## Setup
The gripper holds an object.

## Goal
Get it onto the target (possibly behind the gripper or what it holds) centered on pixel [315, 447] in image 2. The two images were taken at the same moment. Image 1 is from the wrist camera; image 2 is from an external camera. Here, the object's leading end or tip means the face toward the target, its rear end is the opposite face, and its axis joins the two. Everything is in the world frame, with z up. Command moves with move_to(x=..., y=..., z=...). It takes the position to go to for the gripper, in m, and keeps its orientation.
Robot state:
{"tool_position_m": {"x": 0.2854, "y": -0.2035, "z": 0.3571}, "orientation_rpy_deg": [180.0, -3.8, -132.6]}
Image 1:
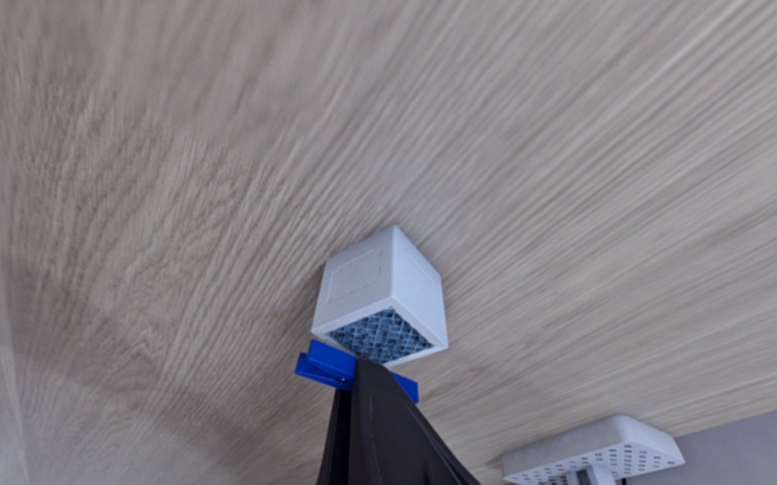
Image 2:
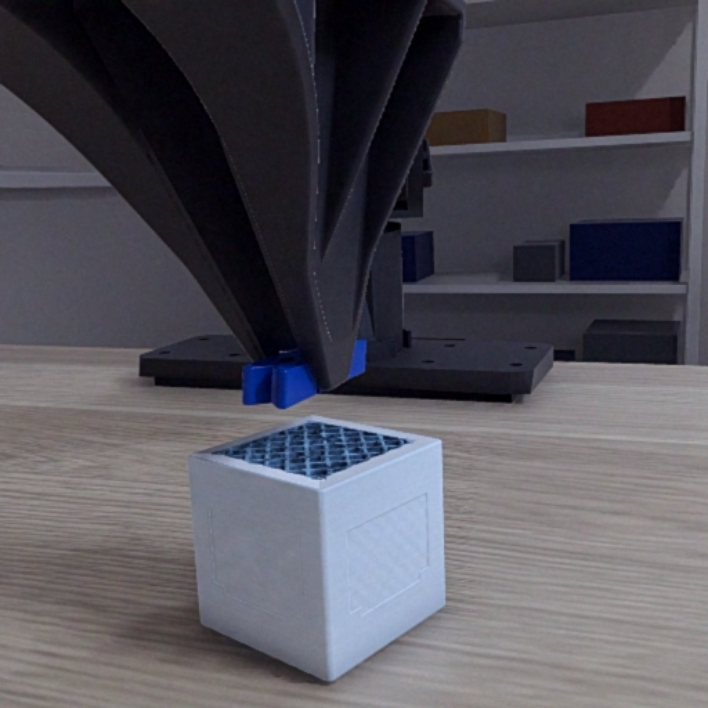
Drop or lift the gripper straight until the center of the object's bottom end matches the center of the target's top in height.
move_to(x=0.2854, y=-0.2035, z=0.3455)
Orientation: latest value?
[180.0, -3.8, -132.6]
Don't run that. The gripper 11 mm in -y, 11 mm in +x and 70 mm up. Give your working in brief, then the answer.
Now at {"x": 0.2854, "y": -0.2035, "z": 0.3571}
Move by {"x": 0.0110, "y": -0.0110, "z": 0.0700}
x: 0.2854 + 0.0110 = 0.2964
y: -0.2035 - 0.0110 = -0.2145
z: 0.3571 + 0.0700 = 0.4271
Final answer: move_to(x=0.2964, y=-0.2145, z=0.4271)
